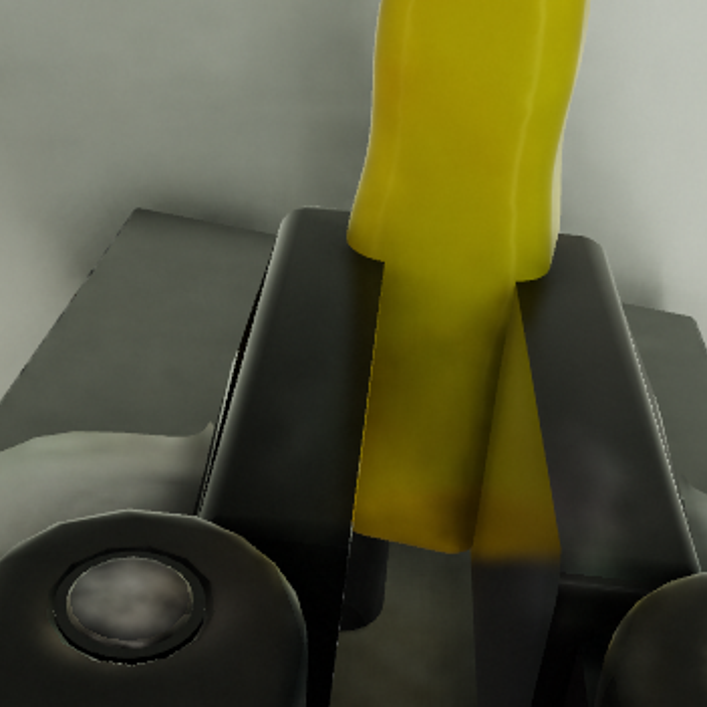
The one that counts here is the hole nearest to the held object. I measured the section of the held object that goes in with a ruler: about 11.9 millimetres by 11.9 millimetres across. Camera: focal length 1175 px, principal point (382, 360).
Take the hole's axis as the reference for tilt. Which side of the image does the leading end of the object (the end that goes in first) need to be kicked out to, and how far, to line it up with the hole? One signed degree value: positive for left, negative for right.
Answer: 4°
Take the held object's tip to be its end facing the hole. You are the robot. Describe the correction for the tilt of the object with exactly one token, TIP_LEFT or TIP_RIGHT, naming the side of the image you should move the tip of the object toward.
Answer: TIP_LEFT
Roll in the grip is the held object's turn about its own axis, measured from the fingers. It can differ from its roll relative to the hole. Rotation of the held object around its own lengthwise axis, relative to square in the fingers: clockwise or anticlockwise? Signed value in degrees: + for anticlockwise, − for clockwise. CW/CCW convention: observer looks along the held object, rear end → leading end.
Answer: -10
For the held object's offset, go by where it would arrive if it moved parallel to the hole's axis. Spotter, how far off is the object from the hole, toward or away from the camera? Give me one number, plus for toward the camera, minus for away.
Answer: -1.0 mm
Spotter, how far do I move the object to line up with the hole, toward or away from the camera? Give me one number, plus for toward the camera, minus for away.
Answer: +1.0 mm
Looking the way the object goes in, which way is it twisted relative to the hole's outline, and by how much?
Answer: Clockwise, 9°
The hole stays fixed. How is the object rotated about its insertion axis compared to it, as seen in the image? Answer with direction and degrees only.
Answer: clockwise 9 degrees
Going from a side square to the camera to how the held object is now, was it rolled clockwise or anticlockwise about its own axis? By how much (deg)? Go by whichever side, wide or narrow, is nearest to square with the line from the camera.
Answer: Clockwise, 6°
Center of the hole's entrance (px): (283, 549)
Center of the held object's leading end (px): (415, 513)
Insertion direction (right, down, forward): [-0.18, 0.86, 0.47]
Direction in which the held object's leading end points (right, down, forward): [-0.11, 0.88, 0.47]
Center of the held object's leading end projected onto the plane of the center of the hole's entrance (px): (402, 566)
